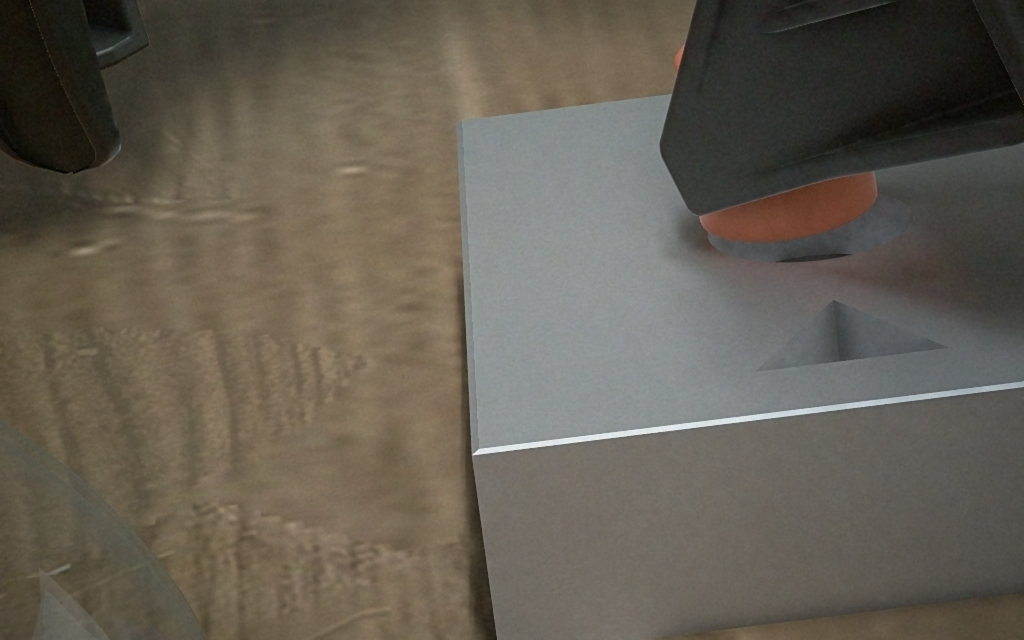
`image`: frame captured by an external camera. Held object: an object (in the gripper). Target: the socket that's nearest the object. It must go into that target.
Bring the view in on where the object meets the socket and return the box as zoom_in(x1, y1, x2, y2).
zoom_in(554, 0, 1024, 470)
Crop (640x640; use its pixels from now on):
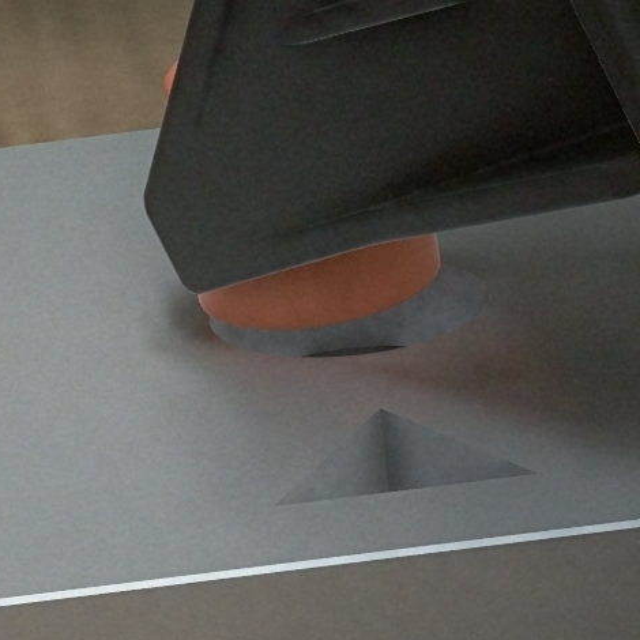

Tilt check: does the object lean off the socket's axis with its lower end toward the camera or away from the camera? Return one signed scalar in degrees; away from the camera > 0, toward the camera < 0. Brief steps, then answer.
Lower end at [319, 281]
10 mm back along its center line: [305, 197]
If it were straight, that would be at [311, 196]
The difference has a component of 0.8 px toward the camera
At about 2.93 px/mm, that's 0.8 / 2.93 = 0.3 mm
Its back end leans asin(0.3 / 10) = 2° that way, so its lower end points away from the camera
Answer: 2

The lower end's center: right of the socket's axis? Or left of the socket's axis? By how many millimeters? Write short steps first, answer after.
Lower end at [319, 281], socket at [348, 306]
Gap along the axis ≈ 2.8 mm
Pushed straight in, it lands at [321, 304]
Its miss has a component of 26.1 px left
Scale that way ≈ 9.03 px/mm
Offset = 26.1 / 9.03 = 2.9 mm
Answer: Left, 2.9 mm

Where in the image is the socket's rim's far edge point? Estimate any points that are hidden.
[343, 259]

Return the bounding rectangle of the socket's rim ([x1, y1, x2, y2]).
[209, 257, 488, 357]

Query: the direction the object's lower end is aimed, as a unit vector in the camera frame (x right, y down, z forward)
[0.18, 0.91, 0.38]

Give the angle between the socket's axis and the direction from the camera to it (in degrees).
70°

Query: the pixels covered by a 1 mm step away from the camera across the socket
3.1

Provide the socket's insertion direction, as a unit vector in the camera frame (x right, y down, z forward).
[0.12, 0.93, 0.36]

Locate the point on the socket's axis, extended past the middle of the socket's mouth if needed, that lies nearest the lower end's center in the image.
[346, 282]
